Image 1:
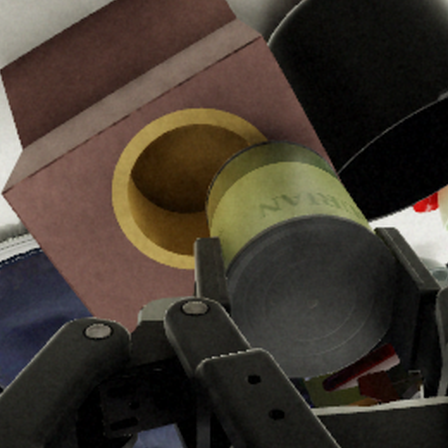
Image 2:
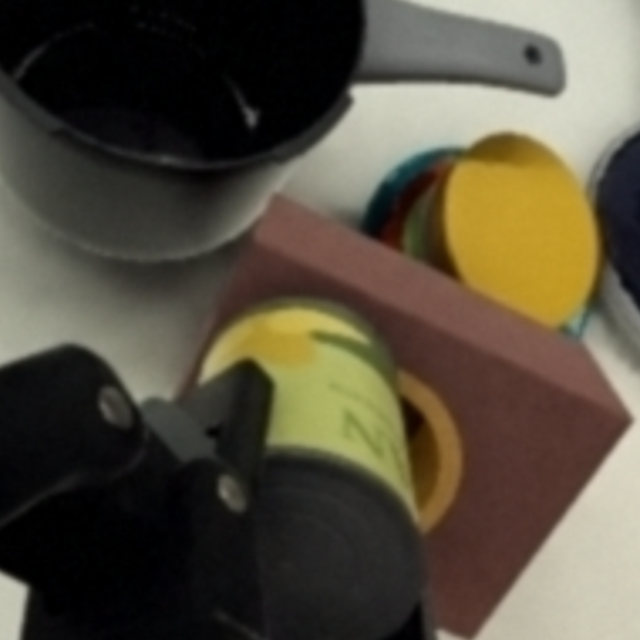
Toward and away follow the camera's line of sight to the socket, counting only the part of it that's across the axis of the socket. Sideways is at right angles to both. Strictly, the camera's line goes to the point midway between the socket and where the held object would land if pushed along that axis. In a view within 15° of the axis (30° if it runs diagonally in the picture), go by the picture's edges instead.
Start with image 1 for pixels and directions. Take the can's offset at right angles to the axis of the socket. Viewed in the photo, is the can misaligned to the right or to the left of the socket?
Right
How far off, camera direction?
12.3 mm too far from the camera.
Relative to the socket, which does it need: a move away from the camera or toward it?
toward
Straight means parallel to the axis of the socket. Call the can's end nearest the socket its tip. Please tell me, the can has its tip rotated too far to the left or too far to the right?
Too far to the right.
